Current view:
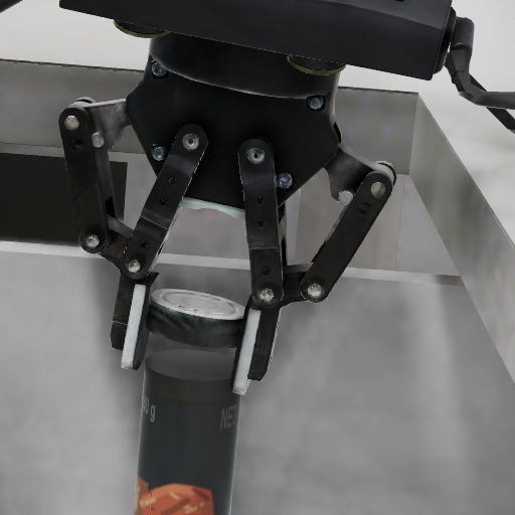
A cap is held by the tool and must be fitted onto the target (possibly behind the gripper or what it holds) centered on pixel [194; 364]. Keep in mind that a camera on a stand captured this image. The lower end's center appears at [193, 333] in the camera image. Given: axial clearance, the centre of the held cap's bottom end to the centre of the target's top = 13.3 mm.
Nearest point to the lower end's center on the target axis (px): [197, 333]
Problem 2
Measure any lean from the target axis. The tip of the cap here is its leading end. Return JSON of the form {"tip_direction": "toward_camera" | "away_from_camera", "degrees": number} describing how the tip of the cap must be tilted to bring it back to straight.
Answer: {"tip_direction": "away_from_camera", "degrees": 4}
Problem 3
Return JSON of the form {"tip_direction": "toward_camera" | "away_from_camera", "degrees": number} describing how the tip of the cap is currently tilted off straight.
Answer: {"tip_direction": "toward_camera", "degrees": 4}
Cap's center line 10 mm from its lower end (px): [198, 309]
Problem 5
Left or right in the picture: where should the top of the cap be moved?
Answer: Left
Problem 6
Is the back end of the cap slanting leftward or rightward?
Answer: It slants rightward.
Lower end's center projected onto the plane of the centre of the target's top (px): [190, 365]
